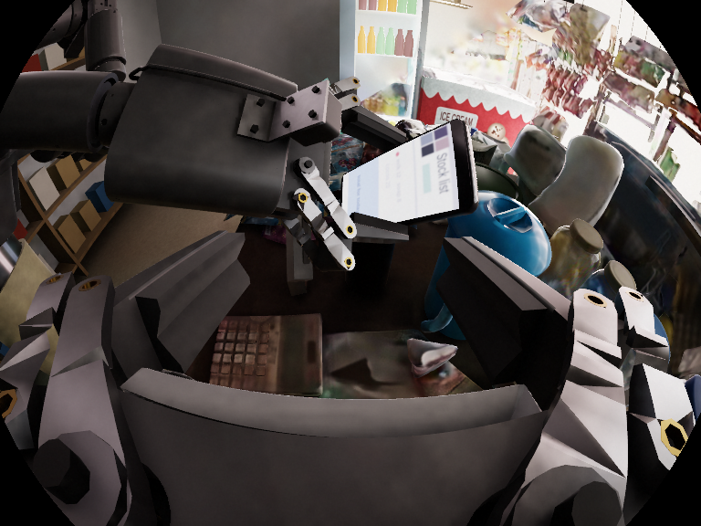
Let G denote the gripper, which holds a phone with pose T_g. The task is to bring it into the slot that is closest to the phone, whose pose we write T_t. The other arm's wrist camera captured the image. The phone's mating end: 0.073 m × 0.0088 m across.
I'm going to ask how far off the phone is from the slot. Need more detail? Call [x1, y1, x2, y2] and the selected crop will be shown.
[280, 40, 520, 280]
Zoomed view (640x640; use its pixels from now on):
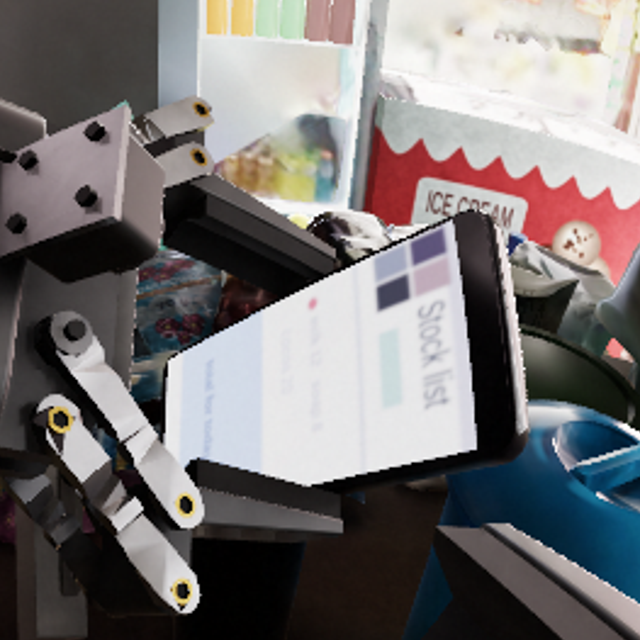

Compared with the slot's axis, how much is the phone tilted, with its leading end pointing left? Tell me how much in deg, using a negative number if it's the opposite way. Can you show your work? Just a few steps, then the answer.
Leading end at x=166, y=442
50 mm back along its center line: x=245, y=412
If it were straight, that would be at x=225, y=397
The difference has a component of 22.0 px right
At about 2.56 px/mm, that's 22.0 / 2.56 = 8.6 mm
Its back end leans asin(8.6 / 50) = 10° that way, so its leading end points left
Answer: 10

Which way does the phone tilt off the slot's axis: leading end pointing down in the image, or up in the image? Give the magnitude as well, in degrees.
4 degrees up

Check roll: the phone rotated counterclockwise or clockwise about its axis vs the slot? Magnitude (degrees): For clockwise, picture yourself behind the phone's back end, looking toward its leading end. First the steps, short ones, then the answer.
Across its leading end, its midline runs from x=162, y=522 to x=169, y=369
Matched to the slot, that would run from x=166, y=522 to x=165, y=368
So it's rolled about 3° clockwise
Answer: 3 degrees clockwise

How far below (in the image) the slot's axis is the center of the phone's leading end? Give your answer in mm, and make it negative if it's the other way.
-13.1

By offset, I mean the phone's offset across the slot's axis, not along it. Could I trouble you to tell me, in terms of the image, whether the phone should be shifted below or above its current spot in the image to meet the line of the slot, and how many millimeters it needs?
Below, 13.1 mm

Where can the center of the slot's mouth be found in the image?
x=67, y=526

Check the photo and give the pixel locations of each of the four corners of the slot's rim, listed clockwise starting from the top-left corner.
x=56, y=458, x=75, y=460, x=79, y=596, x=60, y=596

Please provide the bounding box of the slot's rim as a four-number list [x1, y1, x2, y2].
[56, 458, 79, 596]

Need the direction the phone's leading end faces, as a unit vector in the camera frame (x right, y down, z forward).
[-0.58, 0.05, 0.81]

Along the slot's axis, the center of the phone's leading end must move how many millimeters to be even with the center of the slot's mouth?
Hard to tell at this size: about 90 to 128 mm. A closer look would help.

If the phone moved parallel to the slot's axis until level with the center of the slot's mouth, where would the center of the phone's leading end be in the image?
x=88, y=504
